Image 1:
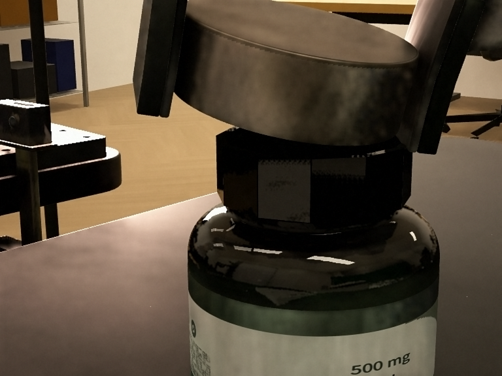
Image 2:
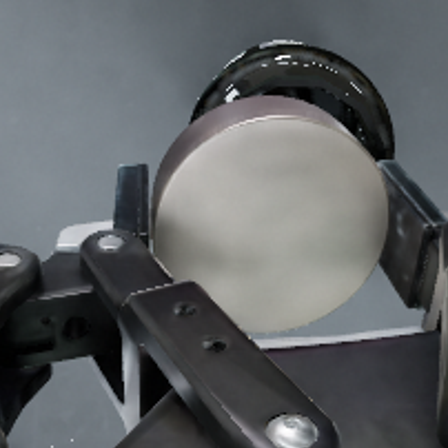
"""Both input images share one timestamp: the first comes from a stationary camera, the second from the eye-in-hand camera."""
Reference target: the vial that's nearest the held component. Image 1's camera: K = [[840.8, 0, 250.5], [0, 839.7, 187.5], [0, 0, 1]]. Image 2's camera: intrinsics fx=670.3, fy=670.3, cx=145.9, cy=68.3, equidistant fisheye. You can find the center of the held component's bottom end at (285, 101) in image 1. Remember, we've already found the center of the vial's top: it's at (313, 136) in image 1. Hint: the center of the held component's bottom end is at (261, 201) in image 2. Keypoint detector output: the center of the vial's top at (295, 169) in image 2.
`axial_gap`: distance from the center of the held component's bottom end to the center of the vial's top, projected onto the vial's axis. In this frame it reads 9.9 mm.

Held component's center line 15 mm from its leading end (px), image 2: (272, 228)
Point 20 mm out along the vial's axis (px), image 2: (300, 187)
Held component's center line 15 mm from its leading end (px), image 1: (298, 39)
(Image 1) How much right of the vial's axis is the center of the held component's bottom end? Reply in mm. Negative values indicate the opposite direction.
-6.9
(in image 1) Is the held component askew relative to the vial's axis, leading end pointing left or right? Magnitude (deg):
Left, 12 degrees
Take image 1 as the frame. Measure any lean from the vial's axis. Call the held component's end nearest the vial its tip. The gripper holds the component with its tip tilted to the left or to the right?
The tip is tilted to the left.
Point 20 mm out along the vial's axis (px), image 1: (314, 54)
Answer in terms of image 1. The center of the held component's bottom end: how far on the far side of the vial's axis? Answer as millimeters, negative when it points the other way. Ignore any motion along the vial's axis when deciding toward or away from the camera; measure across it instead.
-8.1
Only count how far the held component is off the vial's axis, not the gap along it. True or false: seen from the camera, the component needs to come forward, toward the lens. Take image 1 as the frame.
False
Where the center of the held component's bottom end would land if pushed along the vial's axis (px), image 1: (284, 143)
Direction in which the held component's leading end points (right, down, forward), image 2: [-0.01, -0.21, 0.98]
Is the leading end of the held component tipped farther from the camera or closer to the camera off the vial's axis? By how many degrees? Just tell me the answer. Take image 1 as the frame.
Farther, 7 degrees
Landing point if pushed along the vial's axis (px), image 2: (261, 192)
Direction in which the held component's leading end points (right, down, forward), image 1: [-0.19, 0.90, 0.38]
